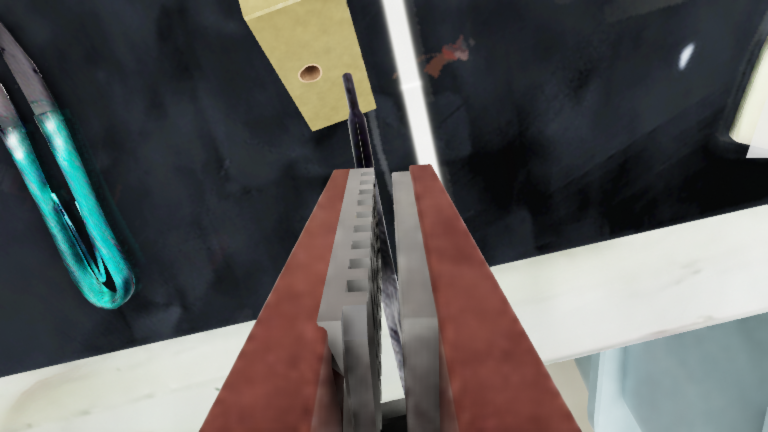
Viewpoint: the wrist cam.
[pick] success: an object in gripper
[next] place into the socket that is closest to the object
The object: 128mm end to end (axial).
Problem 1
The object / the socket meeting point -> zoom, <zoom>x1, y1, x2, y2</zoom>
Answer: <zoom>230, 0, 490, 260</zoom>
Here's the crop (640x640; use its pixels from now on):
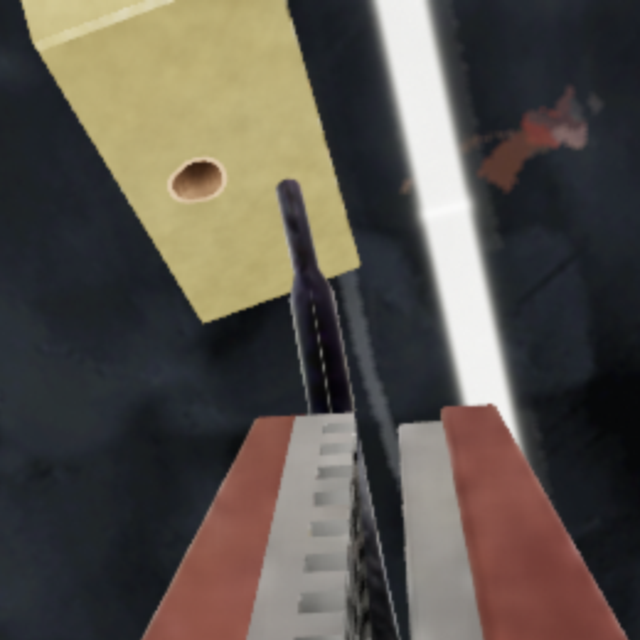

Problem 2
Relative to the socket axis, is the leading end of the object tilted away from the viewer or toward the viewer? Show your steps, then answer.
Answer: If it were straight, the object would be seen about 52° from end-on
It's seen about 59° from end-on
Its rear end leans 59 - 52 = 7° away from the viewer, so its leading end points toward the viewer
Final answer: Toward

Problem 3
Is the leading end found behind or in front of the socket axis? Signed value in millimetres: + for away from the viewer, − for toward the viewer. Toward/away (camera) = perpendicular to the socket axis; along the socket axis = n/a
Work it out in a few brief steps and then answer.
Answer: Leading end at (287, 185), socket at (198, 180)
Gap along the axis ≈ 13.6 mm
Pushed straight in, it lands at (243, 62)
Its miss has a component of 97.8 px toward the viewer
Scale that way ≈ 7.7 px/mm
Offset = 97.8 / 7.7 = 12.7 mm
Final answer: -12.7

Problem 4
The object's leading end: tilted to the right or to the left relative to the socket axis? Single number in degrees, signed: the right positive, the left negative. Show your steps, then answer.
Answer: Leading end at (287, 185)
30 mm back along its center line: (364, 529)
If it were straight, that would be at (401, 506)
The difference has a component of 40.9 px to the left
At about 13.29 px/mm, that's 40.9 / 13.29 = 3.1 mm
Its rear end leans asin(3.1 / 30) = 6° that way, so its leading end points to the right
Final answer: +6
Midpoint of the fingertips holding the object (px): (383, 541)
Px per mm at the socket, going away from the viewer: 6.9
